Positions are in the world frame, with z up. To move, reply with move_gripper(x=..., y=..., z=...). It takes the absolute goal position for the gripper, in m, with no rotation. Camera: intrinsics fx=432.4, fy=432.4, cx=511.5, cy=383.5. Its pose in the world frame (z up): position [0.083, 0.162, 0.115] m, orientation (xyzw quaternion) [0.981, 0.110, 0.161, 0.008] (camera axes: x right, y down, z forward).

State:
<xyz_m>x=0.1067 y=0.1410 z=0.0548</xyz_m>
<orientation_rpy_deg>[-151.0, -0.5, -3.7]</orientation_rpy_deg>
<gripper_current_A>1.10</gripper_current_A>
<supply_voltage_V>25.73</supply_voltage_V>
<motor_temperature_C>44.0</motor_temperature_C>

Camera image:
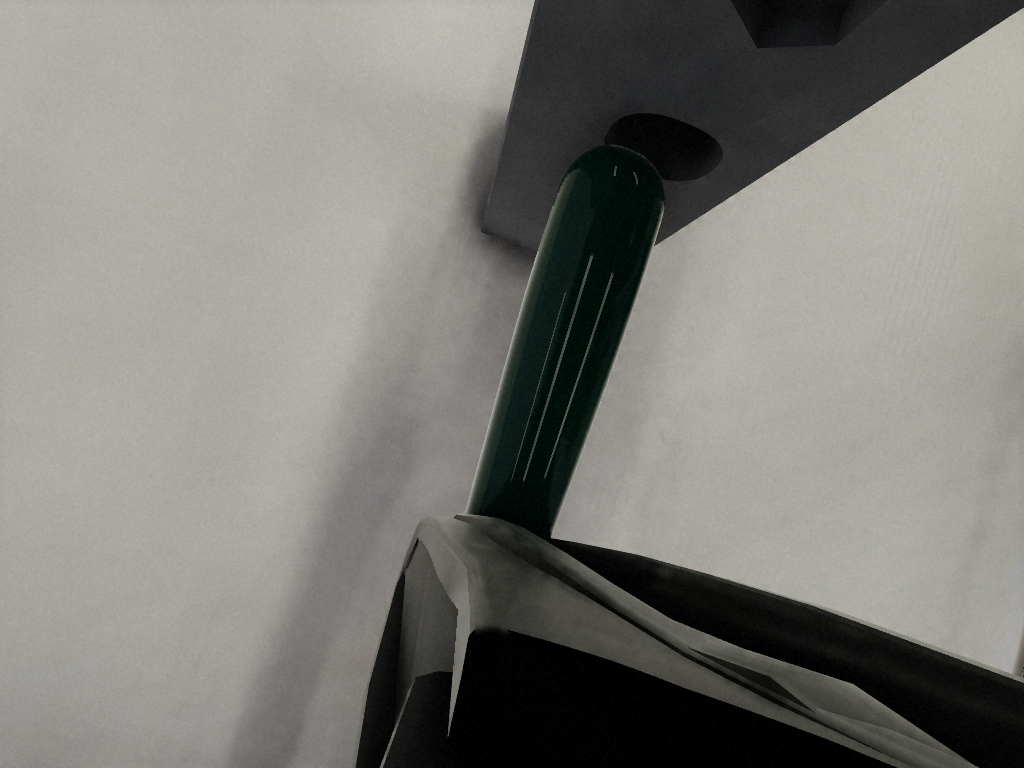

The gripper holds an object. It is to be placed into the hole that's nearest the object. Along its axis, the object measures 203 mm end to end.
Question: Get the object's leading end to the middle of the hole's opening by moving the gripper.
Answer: move_gripper(x=0.1121, y=0.1434, z=0.0553)
